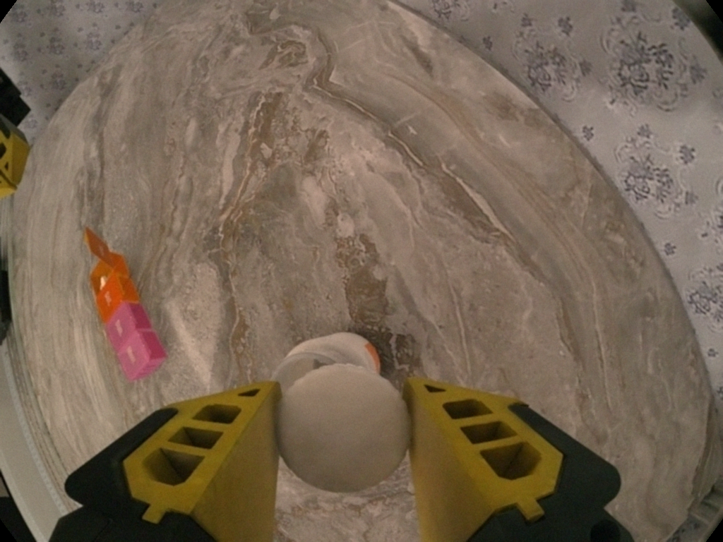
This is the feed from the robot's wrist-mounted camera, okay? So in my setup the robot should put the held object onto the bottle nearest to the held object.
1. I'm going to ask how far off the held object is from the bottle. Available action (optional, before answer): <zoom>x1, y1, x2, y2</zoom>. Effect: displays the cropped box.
<zoom>190, 232, 500, 542</zoom>
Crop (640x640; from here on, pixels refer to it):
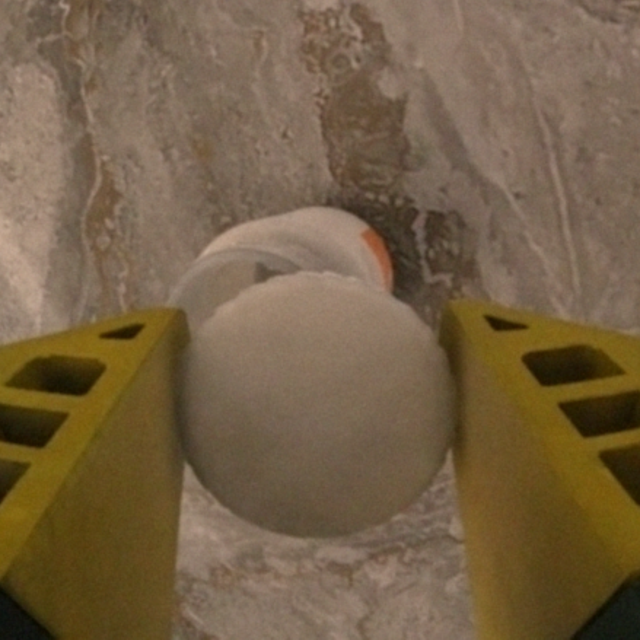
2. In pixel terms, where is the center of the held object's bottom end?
[315, 393]
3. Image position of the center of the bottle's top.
[247, 340]
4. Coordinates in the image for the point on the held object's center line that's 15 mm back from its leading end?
[315, 414]
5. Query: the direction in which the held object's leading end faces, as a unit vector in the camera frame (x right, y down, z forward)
[-0.05, 0.30, 0.95]
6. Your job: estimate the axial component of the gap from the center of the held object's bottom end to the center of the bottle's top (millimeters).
12.1 mm
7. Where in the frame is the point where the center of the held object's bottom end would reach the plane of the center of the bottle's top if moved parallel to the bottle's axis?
[328, 371]
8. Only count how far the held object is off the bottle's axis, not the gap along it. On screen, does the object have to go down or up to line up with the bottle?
Up
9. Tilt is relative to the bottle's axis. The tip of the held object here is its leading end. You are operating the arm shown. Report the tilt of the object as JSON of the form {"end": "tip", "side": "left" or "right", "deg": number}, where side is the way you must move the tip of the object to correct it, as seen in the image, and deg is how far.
{"end": "tip", "side": "right", "deg": 10}
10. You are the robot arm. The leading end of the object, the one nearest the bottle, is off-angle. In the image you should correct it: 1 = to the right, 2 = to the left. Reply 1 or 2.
1
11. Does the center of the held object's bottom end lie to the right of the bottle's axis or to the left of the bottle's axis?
right
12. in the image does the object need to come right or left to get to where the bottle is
left
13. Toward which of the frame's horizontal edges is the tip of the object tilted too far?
Toward the bottom edge
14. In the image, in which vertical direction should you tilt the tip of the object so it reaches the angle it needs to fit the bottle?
Up
